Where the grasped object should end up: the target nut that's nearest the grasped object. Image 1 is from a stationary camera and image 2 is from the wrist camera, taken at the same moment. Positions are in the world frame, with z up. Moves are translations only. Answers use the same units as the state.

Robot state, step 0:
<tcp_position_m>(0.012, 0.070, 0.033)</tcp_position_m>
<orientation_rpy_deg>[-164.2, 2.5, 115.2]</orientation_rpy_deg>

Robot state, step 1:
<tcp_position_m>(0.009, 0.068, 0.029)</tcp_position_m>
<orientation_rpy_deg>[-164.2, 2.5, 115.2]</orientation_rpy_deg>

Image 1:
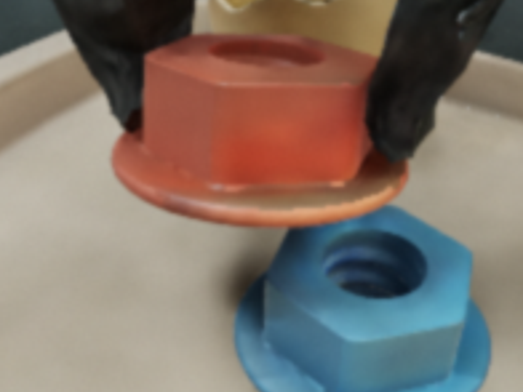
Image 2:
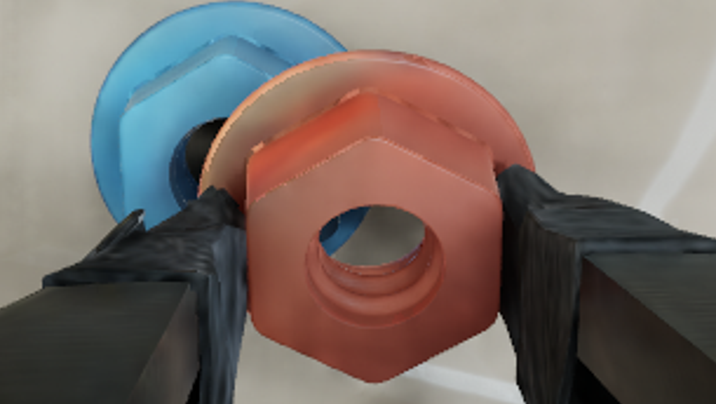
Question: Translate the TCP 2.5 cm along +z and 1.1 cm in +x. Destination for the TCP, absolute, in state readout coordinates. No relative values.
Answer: (0.020, 0.068, 0.054)
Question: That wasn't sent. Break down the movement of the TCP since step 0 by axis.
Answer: (-0.003, -0.002, -0.004)
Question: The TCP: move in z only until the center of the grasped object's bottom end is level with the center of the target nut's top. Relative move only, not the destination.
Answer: (0.000, 0.000, -0.010)
